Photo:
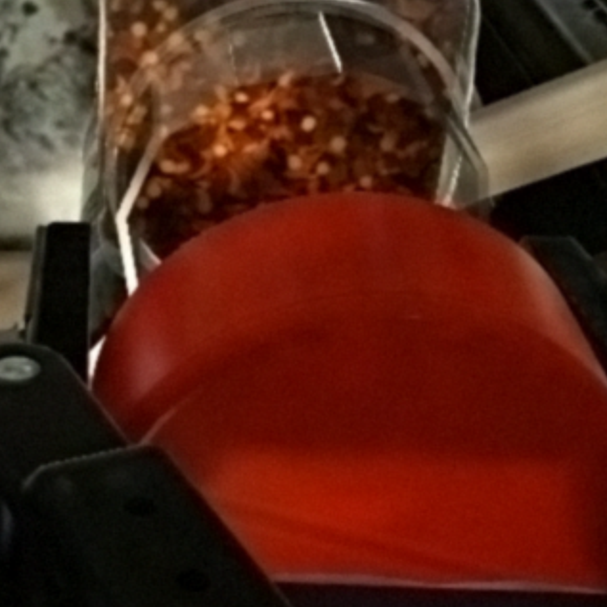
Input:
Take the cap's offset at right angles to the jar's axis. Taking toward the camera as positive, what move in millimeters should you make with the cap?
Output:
6.1 mm
